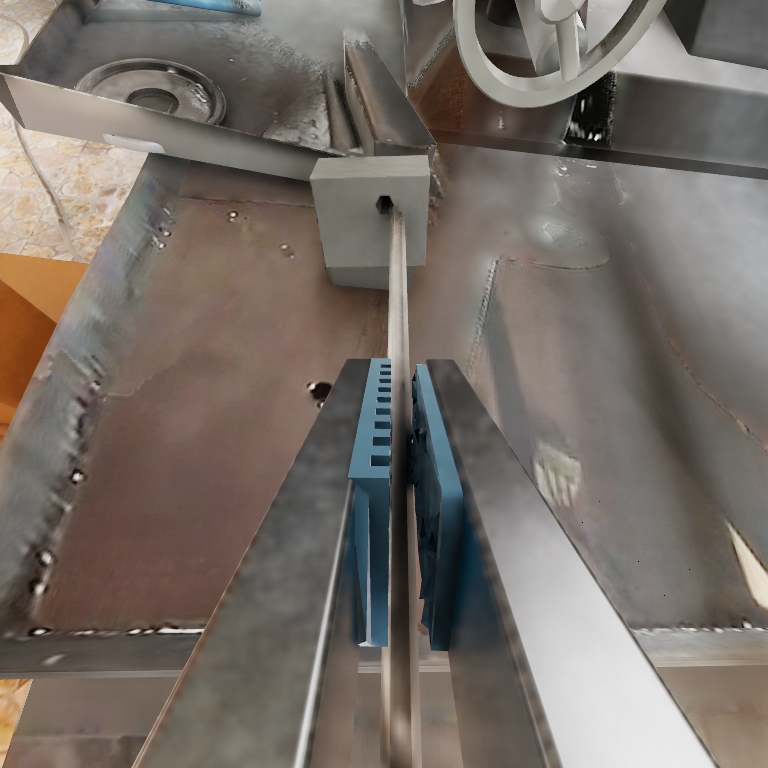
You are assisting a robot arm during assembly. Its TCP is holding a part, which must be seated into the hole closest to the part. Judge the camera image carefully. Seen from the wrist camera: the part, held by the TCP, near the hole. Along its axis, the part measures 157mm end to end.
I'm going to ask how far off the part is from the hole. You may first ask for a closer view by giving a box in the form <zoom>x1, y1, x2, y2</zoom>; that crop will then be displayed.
<zoom>370, 160, 470, 260</zoom>
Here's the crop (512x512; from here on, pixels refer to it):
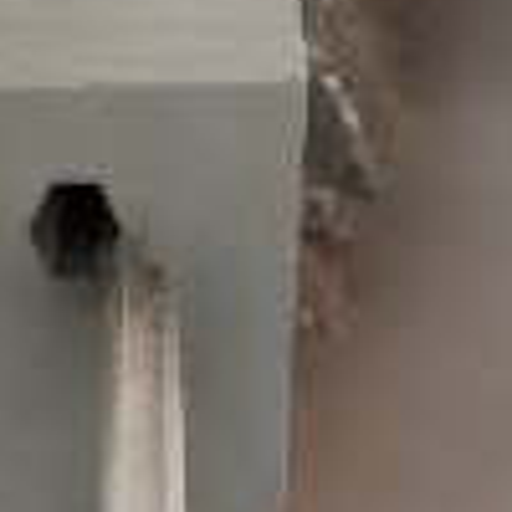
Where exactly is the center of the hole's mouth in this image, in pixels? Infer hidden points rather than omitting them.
(74, 231)
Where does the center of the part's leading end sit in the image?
(141, 298)
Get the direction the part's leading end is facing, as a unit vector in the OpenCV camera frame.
[0.02, -0.78, 0.63]
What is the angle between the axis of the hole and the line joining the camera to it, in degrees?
23 degrees
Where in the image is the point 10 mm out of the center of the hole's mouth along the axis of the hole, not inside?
(69, 289)
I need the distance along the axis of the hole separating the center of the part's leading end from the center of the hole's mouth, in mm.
4.9 mm
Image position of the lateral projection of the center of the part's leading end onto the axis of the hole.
(72, 259)
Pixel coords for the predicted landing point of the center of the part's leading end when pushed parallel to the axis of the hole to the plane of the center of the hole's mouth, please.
(142, 269)
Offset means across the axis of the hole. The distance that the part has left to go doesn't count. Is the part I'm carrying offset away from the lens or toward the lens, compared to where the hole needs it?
It's offset away from the lens.
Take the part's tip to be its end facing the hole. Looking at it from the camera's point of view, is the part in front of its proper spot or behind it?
behind
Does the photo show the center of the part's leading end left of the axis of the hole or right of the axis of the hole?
right
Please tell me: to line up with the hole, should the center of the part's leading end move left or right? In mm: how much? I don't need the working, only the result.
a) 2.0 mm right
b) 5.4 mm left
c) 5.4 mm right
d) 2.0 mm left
b
